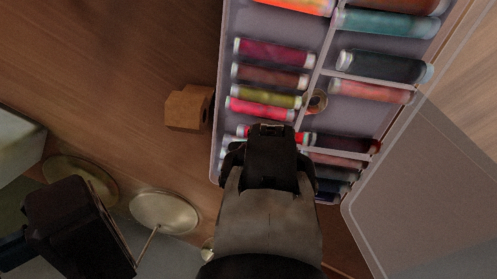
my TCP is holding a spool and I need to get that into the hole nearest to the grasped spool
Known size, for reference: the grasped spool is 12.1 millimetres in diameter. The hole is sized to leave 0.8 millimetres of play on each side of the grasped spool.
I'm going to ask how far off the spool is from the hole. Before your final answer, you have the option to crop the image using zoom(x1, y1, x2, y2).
zoom(170, 80, 270, 180)
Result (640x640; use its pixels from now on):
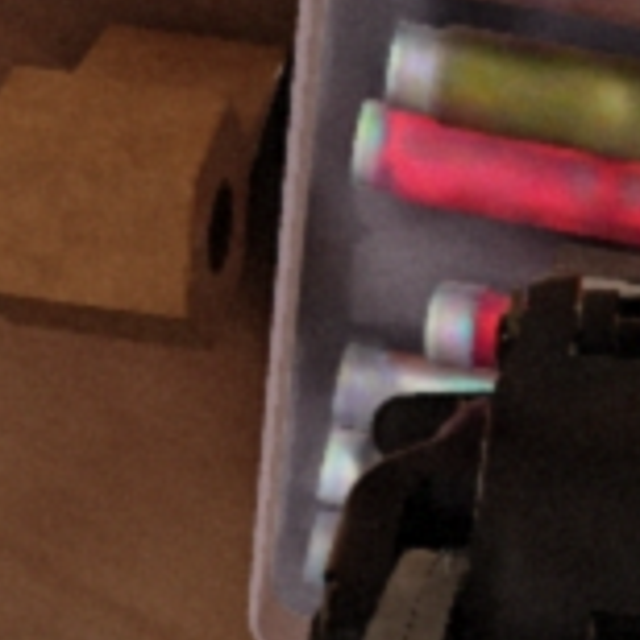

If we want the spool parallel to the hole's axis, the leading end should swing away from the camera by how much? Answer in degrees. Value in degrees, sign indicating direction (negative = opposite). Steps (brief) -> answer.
If it were straight, the spool would be seen about 87° from end-on
It's seen about 75° from end-on
Its tail end leans 87 - 75 = 12° closer to the camera, so its leading end points farther from the camera
Answer: -12

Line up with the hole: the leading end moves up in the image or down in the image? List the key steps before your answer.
Leading end at (437, 323), hole at (221, 227)
Gap along the axis ≈ 31.8 mm
Pushed straight in, it lands at (212, 292)
Its miss has a component of 66.0 px down in the image
Scale that way ≈ 7.12 px/mm
Offset = 66.0 / 7.12 = 9.3 mm
Answer: Up

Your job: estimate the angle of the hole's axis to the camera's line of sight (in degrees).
77°

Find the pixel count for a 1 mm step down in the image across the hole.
7.1
